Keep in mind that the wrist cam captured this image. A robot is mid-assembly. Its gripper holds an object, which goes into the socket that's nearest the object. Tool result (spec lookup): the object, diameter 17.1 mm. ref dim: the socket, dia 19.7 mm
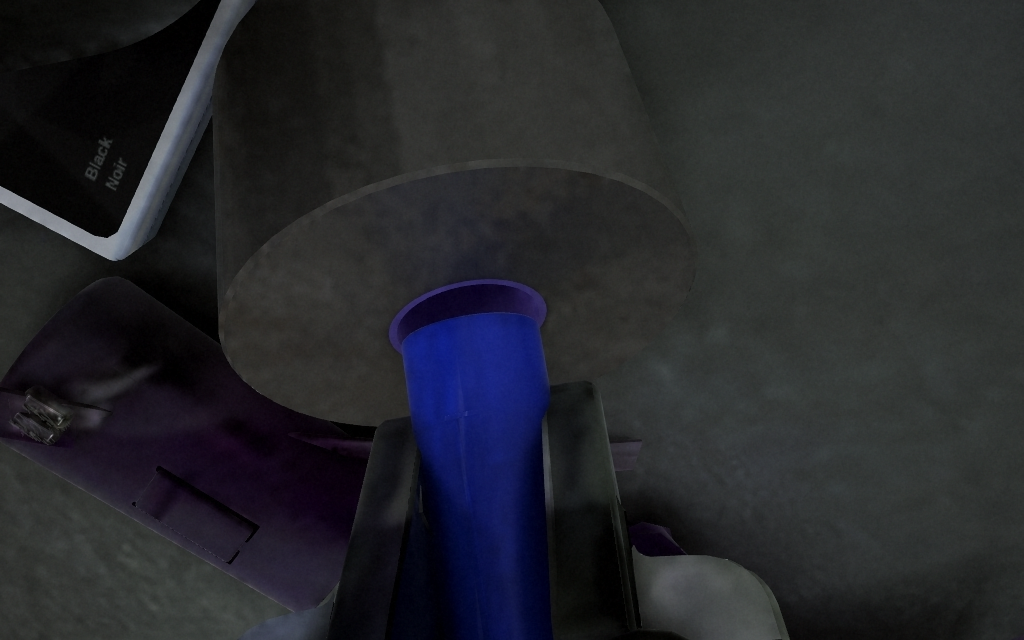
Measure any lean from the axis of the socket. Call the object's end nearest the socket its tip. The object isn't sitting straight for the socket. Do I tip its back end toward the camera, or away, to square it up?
Toward
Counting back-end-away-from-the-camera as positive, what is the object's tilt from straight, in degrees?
13 degrees
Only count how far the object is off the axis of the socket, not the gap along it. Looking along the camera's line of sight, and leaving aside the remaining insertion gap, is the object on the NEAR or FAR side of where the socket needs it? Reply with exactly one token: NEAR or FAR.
NEAR
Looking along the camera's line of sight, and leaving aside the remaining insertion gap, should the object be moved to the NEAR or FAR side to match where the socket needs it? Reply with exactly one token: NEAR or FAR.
FAR
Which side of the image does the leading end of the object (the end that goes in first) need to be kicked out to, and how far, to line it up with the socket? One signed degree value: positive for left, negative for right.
3°
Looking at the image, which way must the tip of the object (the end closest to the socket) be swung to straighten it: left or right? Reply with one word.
left
